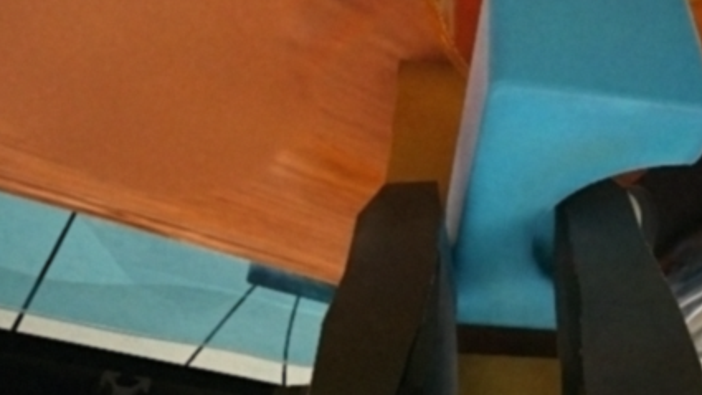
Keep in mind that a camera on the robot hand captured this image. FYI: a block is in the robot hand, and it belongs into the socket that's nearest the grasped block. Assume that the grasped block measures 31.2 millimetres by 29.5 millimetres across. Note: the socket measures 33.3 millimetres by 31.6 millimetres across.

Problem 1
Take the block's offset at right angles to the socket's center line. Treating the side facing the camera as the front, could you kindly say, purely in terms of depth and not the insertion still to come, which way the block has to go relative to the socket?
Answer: Toward the front
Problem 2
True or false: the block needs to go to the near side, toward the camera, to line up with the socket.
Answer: True
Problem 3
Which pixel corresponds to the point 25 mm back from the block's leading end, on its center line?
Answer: (540, 196)
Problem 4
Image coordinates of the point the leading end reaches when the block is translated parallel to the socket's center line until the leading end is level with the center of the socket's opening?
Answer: (511, 274)
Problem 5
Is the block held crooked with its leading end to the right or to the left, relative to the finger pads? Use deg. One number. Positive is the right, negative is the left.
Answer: -12
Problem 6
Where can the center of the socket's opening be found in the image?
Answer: (506, 287)
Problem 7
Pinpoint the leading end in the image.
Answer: (515, 266)
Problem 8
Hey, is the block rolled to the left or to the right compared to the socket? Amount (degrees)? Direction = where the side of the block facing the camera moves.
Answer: left, 1°
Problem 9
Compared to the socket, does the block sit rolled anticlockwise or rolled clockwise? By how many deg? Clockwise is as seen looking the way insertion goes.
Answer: clockwise, 1°
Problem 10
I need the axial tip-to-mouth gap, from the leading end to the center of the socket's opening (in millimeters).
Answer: 3.4 mm
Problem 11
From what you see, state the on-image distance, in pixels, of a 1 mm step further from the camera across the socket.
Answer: 4.0
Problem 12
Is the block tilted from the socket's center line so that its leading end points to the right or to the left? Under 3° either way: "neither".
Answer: neither
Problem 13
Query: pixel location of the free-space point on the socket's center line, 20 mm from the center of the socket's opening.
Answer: (526, 235)
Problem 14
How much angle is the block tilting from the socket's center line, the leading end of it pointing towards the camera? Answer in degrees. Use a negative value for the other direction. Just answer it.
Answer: -1
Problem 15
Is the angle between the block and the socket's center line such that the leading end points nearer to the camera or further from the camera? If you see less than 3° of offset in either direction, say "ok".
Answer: ok
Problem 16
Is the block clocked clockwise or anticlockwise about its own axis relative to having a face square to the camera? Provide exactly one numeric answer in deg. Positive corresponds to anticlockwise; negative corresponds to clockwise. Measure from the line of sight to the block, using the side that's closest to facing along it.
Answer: 18
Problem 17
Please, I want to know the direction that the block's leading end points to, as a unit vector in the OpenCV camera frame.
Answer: [-0.19, 0.61, 0.77]
